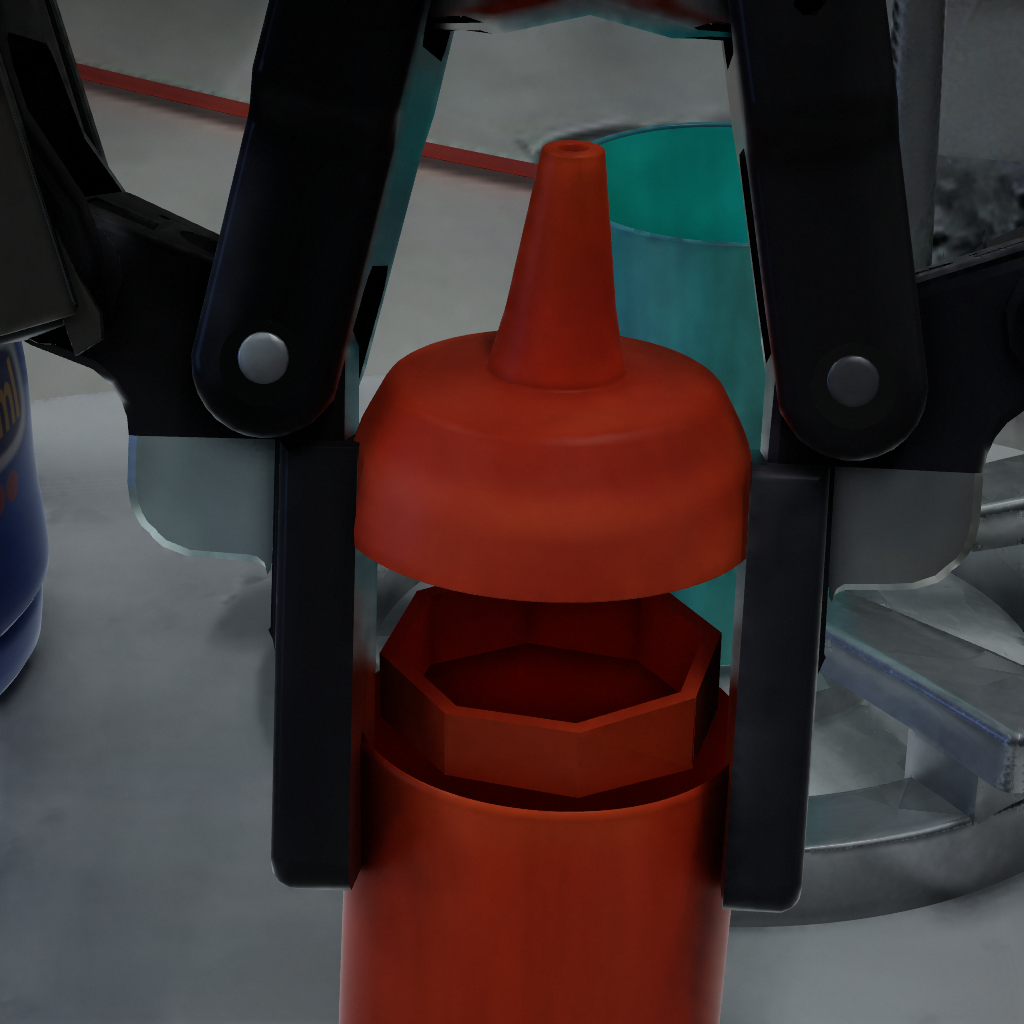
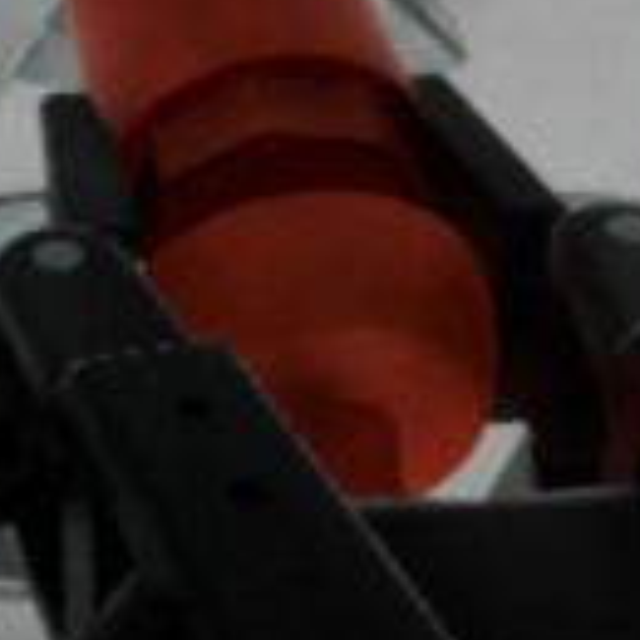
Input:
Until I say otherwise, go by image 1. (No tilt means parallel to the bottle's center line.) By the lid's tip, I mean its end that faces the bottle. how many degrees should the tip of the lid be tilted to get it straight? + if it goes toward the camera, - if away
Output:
-5°
